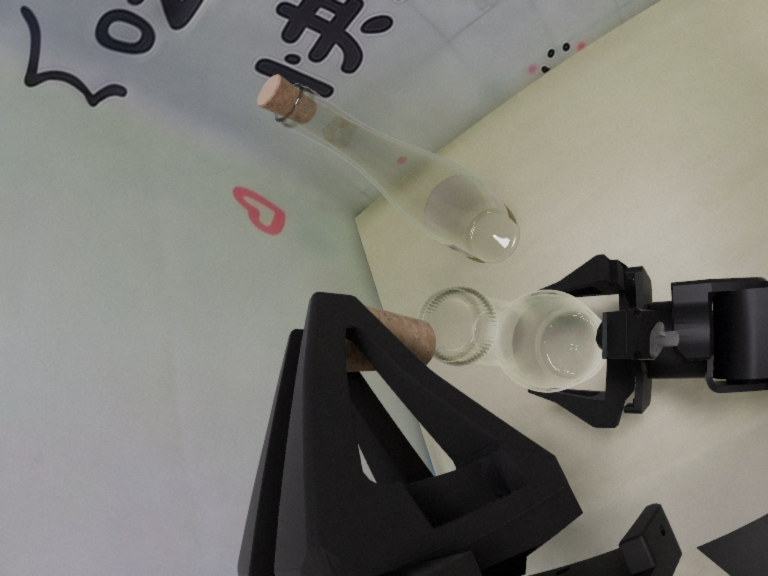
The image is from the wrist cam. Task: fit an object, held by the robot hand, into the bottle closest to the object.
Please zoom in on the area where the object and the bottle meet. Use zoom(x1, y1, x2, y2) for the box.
zoom(350, 240, 540, 430)
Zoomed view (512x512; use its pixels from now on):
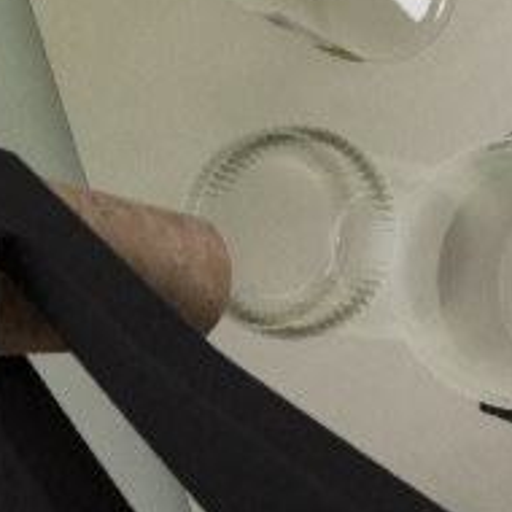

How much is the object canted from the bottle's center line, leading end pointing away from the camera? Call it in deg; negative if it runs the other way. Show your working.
If it were straight, the object would be seen about 33° from end-on
It's seen about 54° from end-on
Its back end leans 54 - 33 = 21° farther from the camera, so its leading end points closer to the camera
Answer: -21

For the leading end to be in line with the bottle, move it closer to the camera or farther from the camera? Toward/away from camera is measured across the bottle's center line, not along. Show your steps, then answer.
Leading end at (194, 281), bottle at (257, 226)
Gap along the axis ≈ 11.8 mm
Pushed straight in, it lands at (240, 285)
Its miss has a component of 9.2 px farther from the camera
Scale that way ≈ 6.18 px/mm
Offset = 9.2 / 6.18 = 1.5 mm
Answer: Closer
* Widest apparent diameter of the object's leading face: 129 px
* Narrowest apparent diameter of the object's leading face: 76 px
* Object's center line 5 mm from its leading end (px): (163, 278)
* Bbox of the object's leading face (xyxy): [158, 217, 235, 345]
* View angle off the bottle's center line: 30°
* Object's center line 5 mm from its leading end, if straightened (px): (173, 280)
